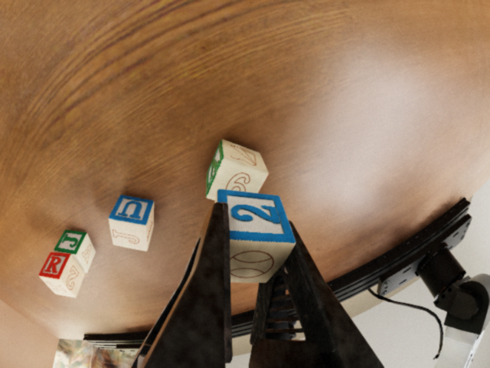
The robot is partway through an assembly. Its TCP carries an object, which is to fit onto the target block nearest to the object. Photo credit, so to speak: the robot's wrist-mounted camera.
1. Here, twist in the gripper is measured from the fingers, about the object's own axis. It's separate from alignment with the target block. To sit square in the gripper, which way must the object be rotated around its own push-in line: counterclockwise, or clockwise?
It must be rotated clockwise, by 12 degrees.
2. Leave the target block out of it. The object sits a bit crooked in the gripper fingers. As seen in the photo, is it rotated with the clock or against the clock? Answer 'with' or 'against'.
against
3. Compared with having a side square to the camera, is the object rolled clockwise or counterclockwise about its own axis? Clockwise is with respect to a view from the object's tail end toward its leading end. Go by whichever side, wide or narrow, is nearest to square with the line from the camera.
Clockwise
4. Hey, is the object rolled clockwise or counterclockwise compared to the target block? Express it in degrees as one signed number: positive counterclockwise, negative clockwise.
+13
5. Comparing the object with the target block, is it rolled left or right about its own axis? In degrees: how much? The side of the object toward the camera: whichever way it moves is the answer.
Left, 13°
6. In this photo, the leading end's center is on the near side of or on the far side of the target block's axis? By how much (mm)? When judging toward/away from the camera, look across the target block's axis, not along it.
Near side, 0.3 mm
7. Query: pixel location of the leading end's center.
x=242, y=215
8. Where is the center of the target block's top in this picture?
x=236, y=186
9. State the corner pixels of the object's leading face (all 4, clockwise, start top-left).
x=216, y=187, x=280, y=194, x=263, y=237, x=209, y=233
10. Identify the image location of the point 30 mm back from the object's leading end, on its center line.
x=249, y=265
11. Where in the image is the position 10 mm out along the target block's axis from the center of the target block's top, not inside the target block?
x=238, y=195
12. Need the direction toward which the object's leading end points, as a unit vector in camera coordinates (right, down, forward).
[-0.10, -0.56, 0.82]
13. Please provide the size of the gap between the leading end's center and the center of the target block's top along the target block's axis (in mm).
27.1 mm
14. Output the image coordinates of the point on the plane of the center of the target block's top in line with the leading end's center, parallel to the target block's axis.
x=237, y=185
